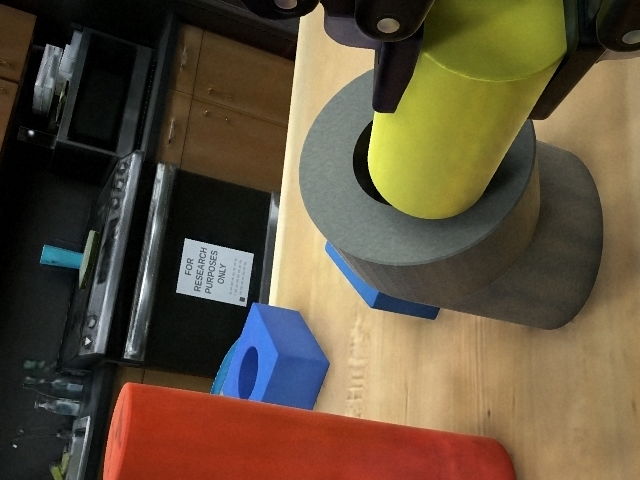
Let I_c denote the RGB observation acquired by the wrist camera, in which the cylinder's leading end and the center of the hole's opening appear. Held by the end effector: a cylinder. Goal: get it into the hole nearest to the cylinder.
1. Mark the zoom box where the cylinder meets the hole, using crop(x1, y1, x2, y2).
crop(260, 0, 610, 350)
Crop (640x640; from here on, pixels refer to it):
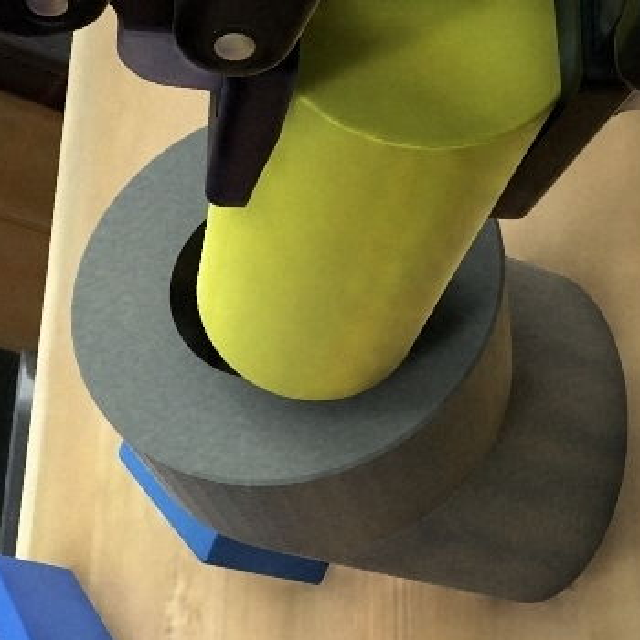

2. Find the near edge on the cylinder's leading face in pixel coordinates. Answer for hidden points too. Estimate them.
[342, 399]

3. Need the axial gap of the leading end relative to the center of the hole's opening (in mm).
8 mm

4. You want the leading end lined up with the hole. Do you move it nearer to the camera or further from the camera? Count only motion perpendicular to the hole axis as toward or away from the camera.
further

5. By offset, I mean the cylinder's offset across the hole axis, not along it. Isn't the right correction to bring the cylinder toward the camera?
No

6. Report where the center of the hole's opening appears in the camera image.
[274, 279]

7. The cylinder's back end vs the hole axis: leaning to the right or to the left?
right

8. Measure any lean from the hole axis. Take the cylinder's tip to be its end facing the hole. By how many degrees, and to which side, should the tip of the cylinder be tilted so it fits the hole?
18° to the right

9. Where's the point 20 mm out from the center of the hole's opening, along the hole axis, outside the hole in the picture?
[250, 219]

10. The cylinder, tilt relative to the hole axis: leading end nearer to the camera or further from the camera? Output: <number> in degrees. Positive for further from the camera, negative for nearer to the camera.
+9

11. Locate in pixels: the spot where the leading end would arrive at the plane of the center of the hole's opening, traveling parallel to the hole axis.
[316, 318]

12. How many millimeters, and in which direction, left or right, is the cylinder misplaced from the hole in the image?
4 mm, right

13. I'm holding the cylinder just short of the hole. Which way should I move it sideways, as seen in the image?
Left.

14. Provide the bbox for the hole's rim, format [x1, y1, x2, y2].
[169, 185, 385, 379]

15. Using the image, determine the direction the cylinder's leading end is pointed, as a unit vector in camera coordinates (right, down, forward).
[-0.02, 0.34, 0.94]

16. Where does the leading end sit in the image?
[308, 296]

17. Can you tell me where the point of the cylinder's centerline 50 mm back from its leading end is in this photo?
[372, 125]

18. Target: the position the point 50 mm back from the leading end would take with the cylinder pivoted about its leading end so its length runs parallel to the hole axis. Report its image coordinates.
[241, 117]
